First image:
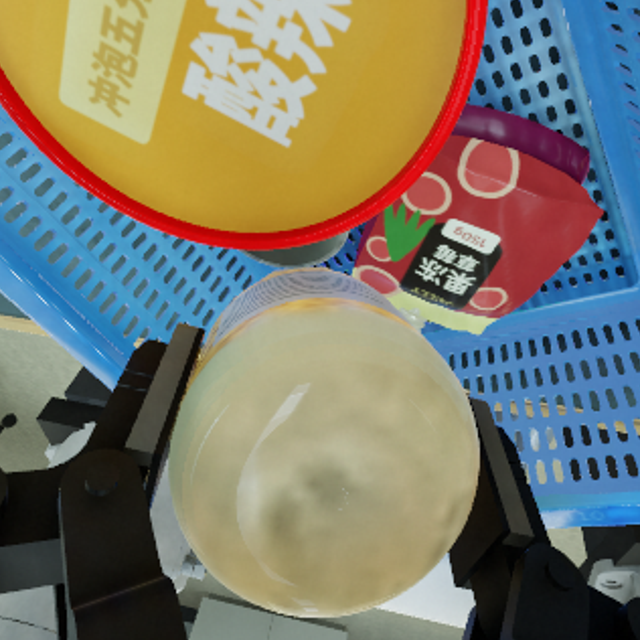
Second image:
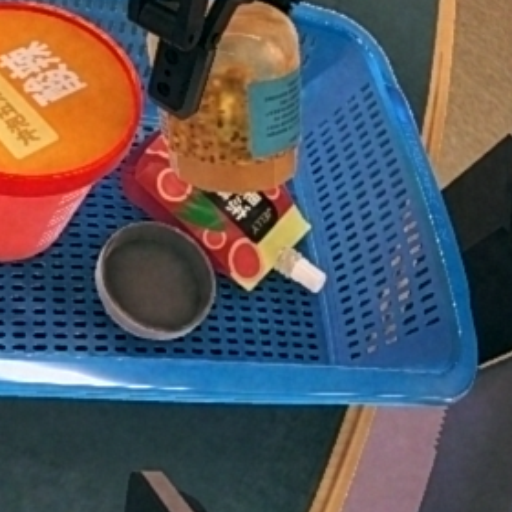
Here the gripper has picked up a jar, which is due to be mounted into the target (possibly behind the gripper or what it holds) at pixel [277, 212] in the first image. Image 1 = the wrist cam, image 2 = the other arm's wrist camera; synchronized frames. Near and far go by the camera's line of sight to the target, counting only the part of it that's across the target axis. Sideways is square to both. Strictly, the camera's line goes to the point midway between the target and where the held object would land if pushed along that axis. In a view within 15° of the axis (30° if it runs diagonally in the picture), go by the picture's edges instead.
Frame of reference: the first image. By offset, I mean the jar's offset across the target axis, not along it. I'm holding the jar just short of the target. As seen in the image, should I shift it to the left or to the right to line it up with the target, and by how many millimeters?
To the left, 31 mm
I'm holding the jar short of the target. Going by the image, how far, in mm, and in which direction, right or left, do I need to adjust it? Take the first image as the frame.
31 mm, left
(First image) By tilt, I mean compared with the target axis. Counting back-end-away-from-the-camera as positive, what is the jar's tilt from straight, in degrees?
-35 degrees
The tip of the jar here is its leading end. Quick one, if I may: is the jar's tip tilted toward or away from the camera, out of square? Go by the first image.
Away
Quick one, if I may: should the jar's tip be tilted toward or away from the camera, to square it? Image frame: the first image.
Toward
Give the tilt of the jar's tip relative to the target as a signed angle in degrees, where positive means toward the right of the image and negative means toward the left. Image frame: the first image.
-6°
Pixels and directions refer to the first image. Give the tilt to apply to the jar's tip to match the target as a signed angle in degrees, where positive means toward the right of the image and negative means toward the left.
+6°
